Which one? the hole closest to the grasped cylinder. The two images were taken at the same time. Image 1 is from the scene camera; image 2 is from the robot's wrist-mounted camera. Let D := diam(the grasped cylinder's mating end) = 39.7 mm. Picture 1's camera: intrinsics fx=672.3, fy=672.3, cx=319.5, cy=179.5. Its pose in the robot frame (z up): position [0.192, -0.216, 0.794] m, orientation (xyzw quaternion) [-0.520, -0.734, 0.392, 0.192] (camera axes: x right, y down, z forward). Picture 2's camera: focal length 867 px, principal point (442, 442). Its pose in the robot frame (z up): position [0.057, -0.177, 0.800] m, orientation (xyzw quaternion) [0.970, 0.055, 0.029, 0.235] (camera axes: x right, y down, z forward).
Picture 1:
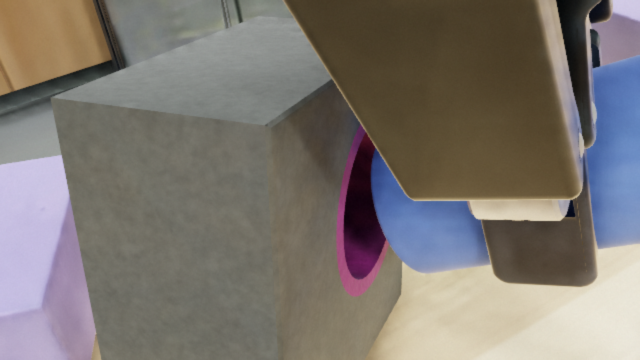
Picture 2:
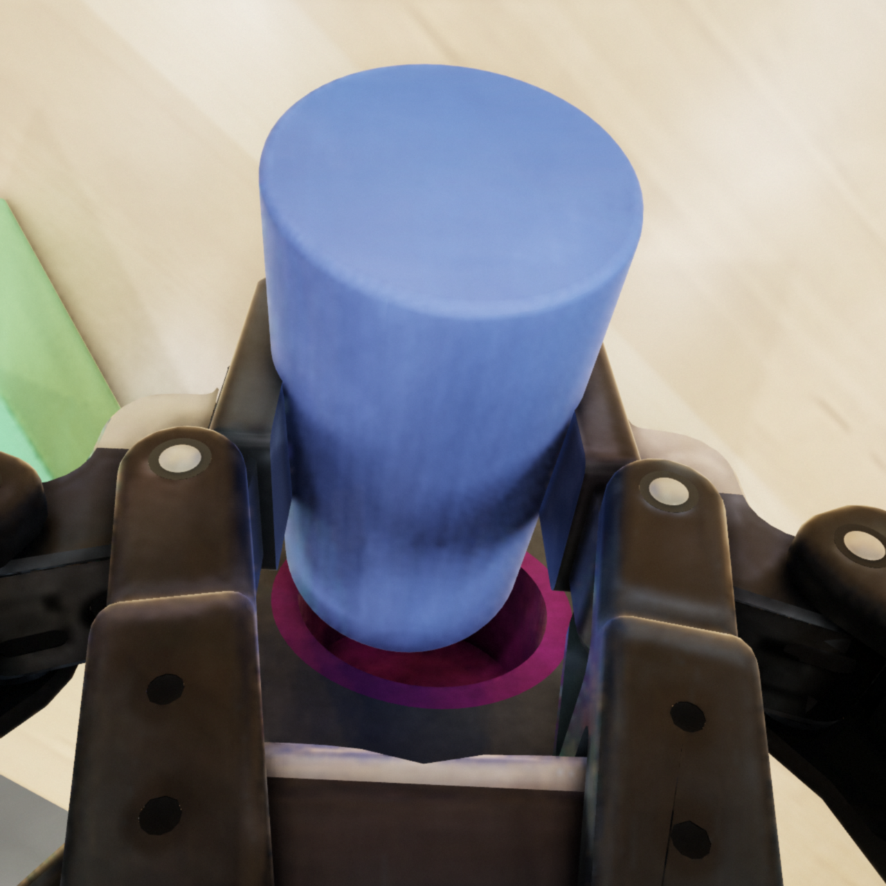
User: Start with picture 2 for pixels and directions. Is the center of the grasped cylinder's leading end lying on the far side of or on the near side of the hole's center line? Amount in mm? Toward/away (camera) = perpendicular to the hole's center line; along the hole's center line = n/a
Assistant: far side, 1.9 mm
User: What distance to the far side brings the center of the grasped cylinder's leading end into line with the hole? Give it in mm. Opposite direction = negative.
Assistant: -1.9
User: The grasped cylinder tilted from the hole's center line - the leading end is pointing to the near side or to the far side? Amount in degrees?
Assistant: far side, 27 deg
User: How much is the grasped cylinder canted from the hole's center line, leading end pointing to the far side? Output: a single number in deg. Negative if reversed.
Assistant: 27
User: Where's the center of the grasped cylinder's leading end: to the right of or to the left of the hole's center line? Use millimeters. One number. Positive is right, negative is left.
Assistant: -4.4
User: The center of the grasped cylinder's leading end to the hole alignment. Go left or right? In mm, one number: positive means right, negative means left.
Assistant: 4.4
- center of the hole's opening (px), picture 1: (373, 198)
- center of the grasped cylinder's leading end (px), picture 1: (412, 200)
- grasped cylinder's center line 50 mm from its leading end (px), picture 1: (607, 153)
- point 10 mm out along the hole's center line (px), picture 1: (410, 204)
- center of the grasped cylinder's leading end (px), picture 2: (403, 543)
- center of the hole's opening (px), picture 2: (423, 597)
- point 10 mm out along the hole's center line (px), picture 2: (429, 549)
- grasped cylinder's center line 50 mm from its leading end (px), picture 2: (430, 342)
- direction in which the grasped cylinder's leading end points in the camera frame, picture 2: [-0.10, 0.59, 0.80]
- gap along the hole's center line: 9.3 mm
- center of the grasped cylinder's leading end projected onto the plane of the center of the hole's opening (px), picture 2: (399, 587)
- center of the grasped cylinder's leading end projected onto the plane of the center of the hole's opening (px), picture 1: (379, 194)
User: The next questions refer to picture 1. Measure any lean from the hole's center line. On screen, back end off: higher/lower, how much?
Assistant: Higher, 20°
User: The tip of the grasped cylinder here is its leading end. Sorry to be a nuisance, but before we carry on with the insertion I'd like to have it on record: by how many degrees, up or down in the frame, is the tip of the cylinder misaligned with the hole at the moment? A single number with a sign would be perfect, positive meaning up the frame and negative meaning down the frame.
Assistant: -20°
